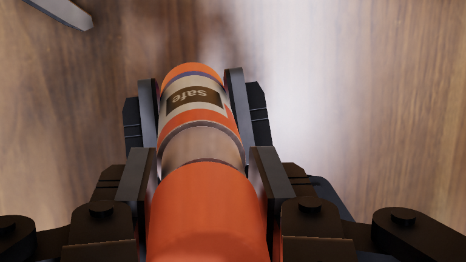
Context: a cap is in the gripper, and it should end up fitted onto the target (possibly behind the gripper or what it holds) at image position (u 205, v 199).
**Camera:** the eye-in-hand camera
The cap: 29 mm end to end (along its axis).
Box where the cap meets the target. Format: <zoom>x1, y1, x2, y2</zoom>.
<zoom>110, 72, 300, 262</zoom>
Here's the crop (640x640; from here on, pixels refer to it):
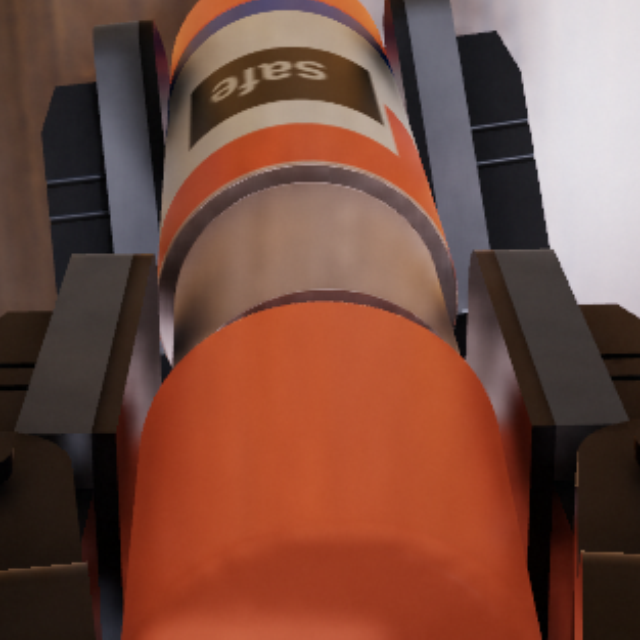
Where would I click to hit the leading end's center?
[321, 460]
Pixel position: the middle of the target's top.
[323, 430]
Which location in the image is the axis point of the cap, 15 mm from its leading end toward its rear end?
[327, 580]
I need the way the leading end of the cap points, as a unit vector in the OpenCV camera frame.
[-0.07, -0.42, 0.91]
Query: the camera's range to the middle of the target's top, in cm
14.9 cm
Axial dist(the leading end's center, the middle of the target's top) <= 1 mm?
no
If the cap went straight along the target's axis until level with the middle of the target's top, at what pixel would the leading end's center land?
[316, 421]
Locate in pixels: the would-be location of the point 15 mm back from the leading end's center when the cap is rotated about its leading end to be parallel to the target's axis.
[333, 567]
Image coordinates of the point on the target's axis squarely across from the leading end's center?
[328, 469]
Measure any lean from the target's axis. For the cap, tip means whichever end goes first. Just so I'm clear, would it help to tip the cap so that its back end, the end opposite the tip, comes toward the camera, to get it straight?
Yes
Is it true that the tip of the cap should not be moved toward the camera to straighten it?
Yes
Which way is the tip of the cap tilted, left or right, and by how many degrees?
Right, 2 degrees
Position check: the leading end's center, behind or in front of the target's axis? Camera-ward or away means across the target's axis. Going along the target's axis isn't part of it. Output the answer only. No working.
in front
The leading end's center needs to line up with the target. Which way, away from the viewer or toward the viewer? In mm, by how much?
away, 0.8 mm
